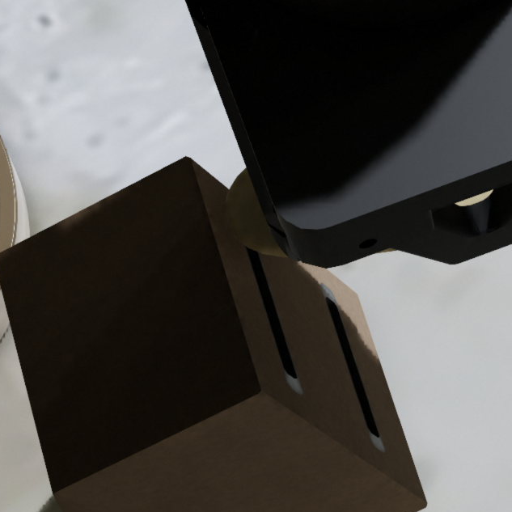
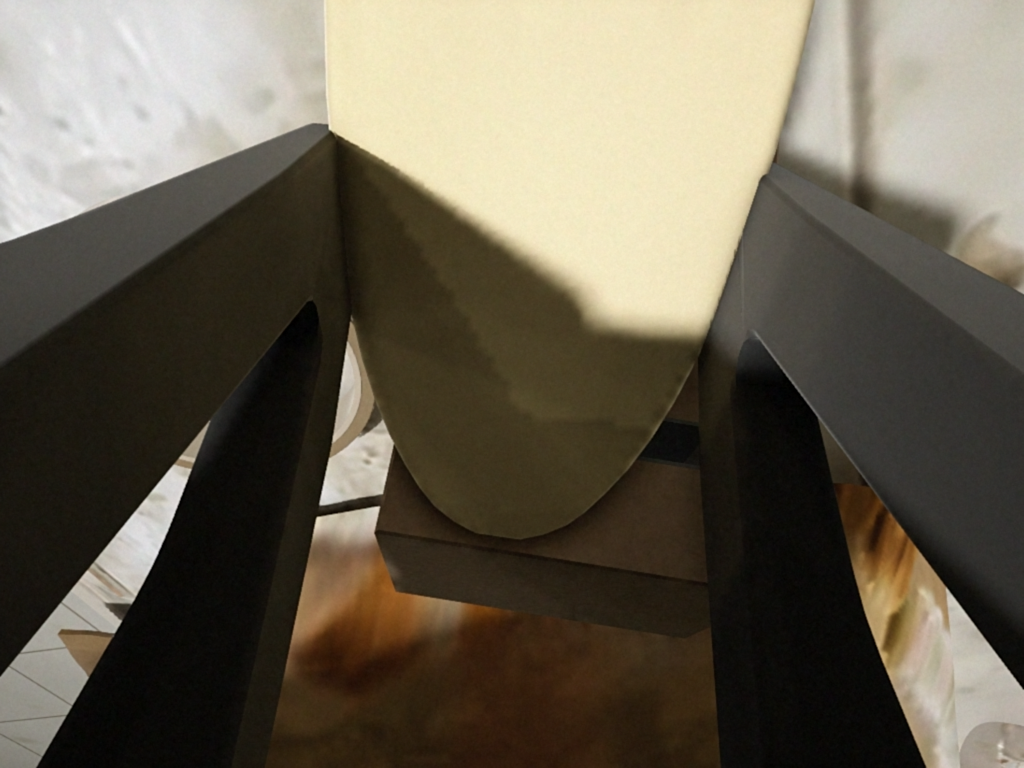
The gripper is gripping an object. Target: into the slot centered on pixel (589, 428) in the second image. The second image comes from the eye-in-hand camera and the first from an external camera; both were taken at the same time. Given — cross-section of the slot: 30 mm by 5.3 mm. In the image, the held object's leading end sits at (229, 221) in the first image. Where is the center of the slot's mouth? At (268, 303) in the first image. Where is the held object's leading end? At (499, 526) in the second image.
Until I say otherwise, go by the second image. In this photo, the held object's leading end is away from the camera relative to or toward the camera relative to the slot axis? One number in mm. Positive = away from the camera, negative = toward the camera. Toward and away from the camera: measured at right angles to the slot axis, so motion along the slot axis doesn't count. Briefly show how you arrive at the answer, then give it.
The second image: leading end at (499, 526), slot at (589, 428)
The first image: leading end at (229, 221), slot at (268, 303)
Let g be the gap along the axis, d the offset away from the second image's camera, and s the offset to the right in the second image
s ≈ -6.4 mm
In the second image it looks -14.8 mm out along the axis: 0.39 g + 0.92 d + 0.07 s = -14.8
In the first image it looks 0.1 mm out along the axis: 0.96 g + 0.21 d - 0.18 s = 0.1
Solving: g = 2.6 mm, d = -16.7 mm
Answer: -16.7
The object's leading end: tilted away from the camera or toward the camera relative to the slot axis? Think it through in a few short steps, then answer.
If it were straight, the object would be seen about 14° from end-on
It's seen about 35° from end-on
Its tail end leans 35 - 14 = 21° away from the camera, so its leading end points toward the camera
Answer: toward
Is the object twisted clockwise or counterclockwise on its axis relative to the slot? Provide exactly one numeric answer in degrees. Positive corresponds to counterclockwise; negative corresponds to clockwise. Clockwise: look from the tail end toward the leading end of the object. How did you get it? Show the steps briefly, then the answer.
Across its leading end, its midline runs from (455, 520) to (543, 533)
Matched to the slot, that would run from (455, 520) to (543, 533)
So it's rolled about 0°
Answer: 0
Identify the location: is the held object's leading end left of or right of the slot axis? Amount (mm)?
left, 6.4 mm
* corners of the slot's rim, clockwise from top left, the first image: (240, 227), (253, 238), (298, 381), (285, 372)
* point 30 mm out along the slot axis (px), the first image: (417, 229)
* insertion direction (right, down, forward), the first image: [-0.87, 0.43, 0.25]
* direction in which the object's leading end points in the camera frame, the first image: [-0.95, 0.31, -0.08]
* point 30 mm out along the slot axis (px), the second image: (639, 313)
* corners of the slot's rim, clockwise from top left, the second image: (476, 390), (706, 427), (704, 466), (469, 428)
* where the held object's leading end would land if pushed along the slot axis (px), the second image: (498, 532)
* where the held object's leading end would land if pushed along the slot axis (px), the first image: (215, 228)
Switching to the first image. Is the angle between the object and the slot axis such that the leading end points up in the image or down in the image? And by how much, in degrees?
up, 9°
